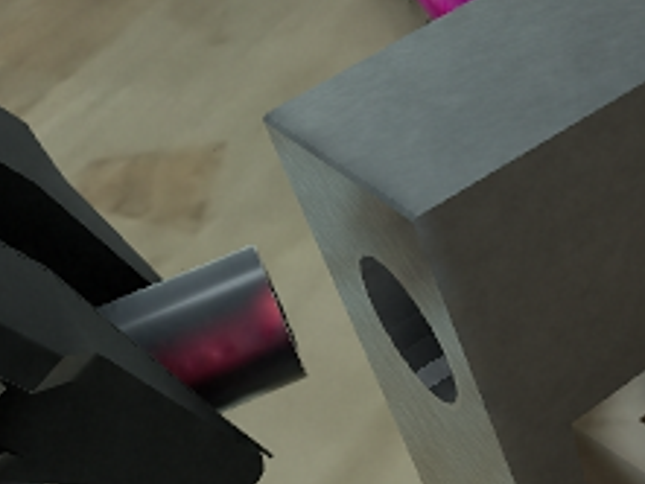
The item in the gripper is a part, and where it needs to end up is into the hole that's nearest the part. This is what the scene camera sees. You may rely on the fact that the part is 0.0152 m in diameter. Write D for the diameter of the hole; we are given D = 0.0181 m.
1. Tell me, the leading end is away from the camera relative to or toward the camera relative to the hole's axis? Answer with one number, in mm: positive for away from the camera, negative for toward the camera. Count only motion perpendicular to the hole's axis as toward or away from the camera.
5.2

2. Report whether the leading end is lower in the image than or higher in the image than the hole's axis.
Higher

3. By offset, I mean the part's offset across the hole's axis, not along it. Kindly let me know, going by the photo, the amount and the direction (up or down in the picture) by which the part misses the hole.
Up, 8.6 mm

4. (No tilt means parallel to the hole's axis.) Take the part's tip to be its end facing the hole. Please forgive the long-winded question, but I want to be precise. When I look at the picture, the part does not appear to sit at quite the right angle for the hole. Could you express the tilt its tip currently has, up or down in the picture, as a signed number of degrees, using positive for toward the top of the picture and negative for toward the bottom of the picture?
-8.9°

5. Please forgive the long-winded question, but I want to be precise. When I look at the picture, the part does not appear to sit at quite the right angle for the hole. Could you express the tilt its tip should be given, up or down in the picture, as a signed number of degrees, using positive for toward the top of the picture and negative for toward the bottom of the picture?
+8.9°

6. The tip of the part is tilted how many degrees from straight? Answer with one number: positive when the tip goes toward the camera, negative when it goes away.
+11.6°

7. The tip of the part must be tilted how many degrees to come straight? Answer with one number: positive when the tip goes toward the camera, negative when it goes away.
-11.6°

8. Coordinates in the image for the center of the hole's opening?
[407, 330]

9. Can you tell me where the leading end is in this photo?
[281, 310]

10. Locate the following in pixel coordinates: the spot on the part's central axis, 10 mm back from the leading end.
[194, 346]

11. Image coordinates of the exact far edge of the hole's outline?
[389, 338]

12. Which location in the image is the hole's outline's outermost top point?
[362, 255]

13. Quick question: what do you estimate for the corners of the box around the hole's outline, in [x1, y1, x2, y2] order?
[360, 255, 456, 403]

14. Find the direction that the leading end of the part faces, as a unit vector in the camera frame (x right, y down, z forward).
[0.92, -0.38, 0.04]

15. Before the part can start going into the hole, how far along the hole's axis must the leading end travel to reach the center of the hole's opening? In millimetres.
9.4 mm

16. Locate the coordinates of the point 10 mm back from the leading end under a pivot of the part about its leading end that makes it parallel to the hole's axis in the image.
[201, 359]

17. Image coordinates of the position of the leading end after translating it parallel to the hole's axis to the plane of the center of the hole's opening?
[355, 266]

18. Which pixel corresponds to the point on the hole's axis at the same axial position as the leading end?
[331, 376]
